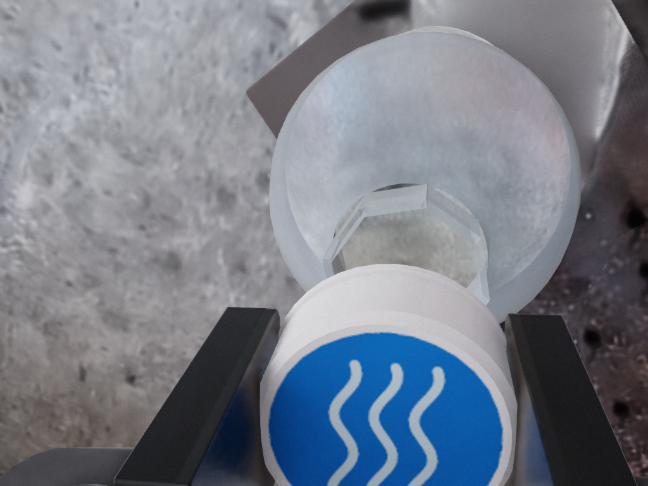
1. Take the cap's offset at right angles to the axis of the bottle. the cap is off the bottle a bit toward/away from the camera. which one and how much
away, 6.8 mm
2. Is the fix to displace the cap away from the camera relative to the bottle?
No
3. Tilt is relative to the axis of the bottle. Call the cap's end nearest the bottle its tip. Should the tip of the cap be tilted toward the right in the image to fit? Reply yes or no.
yes
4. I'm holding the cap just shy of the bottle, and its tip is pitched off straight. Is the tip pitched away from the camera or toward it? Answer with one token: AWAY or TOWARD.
TOWARD
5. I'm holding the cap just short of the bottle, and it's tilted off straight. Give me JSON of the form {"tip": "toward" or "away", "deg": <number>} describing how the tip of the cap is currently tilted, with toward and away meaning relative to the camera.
{"tip": "toward", "deg": 2}
